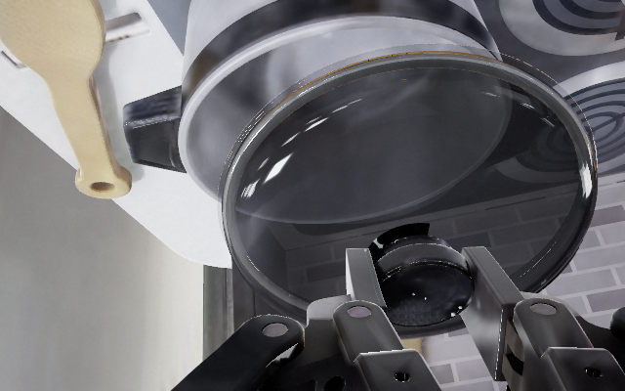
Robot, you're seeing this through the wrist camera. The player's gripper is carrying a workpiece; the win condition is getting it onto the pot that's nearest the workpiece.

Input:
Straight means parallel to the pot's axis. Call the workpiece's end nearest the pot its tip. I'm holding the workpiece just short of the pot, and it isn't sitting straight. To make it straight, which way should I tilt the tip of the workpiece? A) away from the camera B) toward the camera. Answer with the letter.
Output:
B
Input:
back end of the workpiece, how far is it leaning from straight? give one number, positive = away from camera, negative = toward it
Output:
-18°
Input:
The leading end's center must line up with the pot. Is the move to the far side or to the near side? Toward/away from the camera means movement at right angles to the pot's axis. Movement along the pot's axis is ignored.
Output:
far side
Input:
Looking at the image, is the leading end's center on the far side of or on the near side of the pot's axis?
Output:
near side
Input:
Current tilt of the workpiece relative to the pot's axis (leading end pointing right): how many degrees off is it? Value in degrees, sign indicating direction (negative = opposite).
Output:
+1
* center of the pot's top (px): [346, 148]
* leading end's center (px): [403, 209]
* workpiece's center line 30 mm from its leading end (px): [418, 282]
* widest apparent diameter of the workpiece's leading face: 379 px
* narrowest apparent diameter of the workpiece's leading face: 270 px
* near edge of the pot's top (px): [316, 27]
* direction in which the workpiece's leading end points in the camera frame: [-0.03, -0.68, 0.74]
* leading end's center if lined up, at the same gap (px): [360, 233]
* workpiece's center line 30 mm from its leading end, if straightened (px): [421, 296]
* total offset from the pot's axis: 1.96 cm
